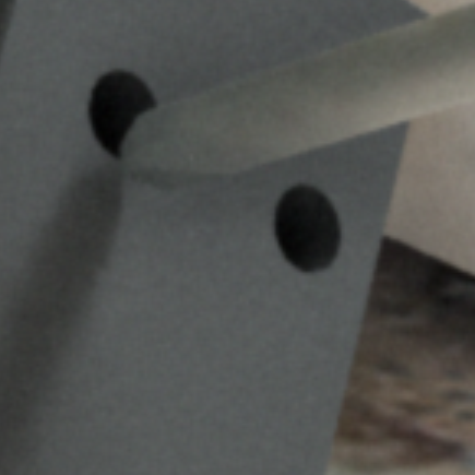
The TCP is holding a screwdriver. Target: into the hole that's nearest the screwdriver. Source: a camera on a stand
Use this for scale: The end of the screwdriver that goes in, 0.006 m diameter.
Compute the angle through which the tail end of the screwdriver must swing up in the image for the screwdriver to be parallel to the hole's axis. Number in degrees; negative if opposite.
-2
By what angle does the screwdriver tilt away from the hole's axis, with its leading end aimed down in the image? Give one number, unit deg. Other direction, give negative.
2
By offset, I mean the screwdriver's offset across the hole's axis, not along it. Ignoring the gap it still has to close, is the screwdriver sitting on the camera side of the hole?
Yes
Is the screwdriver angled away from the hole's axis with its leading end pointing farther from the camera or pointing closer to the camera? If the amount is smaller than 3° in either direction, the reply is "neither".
farther
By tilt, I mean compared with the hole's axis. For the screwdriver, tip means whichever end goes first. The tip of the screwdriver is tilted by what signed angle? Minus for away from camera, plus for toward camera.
-4°
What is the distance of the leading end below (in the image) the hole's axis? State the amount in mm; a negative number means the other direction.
3.2
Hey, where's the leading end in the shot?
(127,161)
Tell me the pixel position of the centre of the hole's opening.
(124,115)
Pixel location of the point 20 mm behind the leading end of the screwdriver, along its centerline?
(306,104)
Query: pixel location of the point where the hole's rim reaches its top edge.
(112,69)
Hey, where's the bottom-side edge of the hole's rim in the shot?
(135,160)
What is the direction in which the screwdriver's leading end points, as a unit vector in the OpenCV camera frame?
[-0.54, 0.21, 0.82]
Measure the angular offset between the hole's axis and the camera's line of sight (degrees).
43
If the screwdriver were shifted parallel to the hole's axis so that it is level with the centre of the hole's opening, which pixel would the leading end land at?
(113,164)
